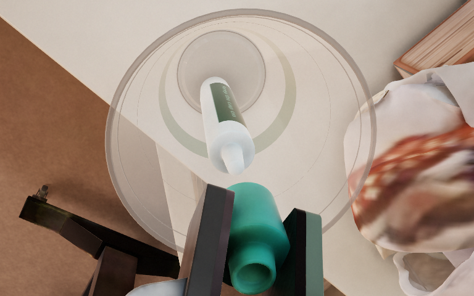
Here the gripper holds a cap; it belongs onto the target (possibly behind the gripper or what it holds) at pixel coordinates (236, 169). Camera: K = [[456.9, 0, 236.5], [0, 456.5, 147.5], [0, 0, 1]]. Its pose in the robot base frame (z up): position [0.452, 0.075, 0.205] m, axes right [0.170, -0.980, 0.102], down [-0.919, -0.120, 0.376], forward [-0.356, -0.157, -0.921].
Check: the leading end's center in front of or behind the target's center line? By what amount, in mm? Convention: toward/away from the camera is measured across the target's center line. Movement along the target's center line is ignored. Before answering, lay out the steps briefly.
Leading end at [243, 209], target at [236, 169]
Gap along the axis ≈ 33.2 mm
Pushed straight on, it lands at [232, 160]
Its miss has a component of 9.7 px toward the viewer
Scale that way ≈ 2.63 px/mm
Offset = 9.7 / 2.63 = 3.7 mm
=> 3.7 mm in front
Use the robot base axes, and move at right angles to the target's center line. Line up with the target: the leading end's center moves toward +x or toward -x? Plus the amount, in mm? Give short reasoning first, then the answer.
Move to the right ≈ 0.6 mm, along [0.37, -0.93, 0.00]
Move away from the viewer ≈ 3.7 mm, along [-0.93, -0.37, 0.00]
x: 0.6 × 0.37 + 3.7 × -0.93 = -3.2 mm
=> 3.2 mm -x
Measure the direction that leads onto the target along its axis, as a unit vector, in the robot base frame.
[0.00, 0.00, -1.00]
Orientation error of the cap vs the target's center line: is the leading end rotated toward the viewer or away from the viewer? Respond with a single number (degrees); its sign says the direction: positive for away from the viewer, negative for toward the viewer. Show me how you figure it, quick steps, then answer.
If it were straight, the cap would be seen about 31° from end-on
It's seen about 34° from end-on
Its tail end leans 34 - 31 = 3° away from the viewer, so its leading end points toward the viewer
=> -3
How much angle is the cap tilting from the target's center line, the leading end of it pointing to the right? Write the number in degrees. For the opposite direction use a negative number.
3
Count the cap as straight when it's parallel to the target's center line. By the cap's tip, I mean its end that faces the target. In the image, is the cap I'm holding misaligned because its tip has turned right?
Yes
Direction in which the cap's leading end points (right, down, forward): [-0.07, -0.44, 0.90]
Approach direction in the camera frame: [-0.10, -0.38, 0.92]
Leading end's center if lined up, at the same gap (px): [248, 219]
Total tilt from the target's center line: 4°
